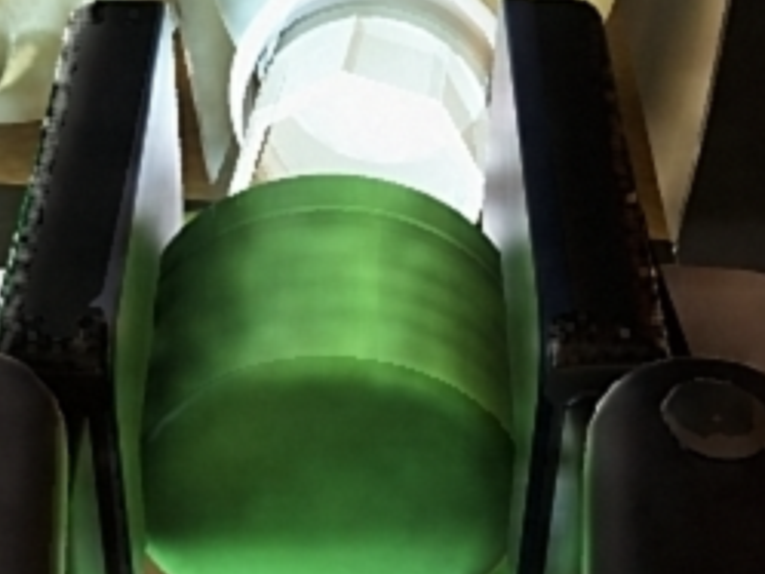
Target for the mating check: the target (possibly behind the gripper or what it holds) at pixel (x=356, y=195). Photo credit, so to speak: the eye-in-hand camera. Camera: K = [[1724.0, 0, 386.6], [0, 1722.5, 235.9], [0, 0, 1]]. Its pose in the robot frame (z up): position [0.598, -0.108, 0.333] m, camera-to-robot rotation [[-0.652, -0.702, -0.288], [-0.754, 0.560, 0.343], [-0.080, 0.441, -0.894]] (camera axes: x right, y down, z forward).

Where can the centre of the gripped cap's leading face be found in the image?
[332, 321]
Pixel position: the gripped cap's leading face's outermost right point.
[515, 345]
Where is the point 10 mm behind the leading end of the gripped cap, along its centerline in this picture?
[330, 425]
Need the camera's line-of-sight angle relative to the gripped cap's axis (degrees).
42
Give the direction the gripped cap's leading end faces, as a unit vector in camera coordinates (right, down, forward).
[-0.01, -0.63, 0.77]
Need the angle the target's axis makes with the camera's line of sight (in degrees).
26
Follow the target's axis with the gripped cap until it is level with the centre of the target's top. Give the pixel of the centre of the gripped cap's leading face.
[359, 199]
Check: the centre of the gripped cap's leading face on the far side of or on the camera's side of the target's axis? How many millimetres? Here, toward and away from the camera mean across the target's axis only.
0.3 mm to the far side
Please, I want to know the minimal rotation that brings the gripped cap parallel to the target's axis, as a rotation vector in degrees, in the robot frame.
[5, 13, 0]
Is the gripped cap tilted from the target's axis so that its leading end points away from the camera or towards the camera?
Towards
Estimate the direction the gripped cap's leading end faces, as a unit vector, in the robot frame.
[0.23, -0.08, -0.97]
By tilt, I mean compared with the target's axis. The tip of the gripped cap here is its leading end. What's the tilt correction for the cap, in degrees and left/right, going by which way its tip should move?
8° right
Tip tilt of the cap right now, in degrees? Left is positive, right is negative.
+8°
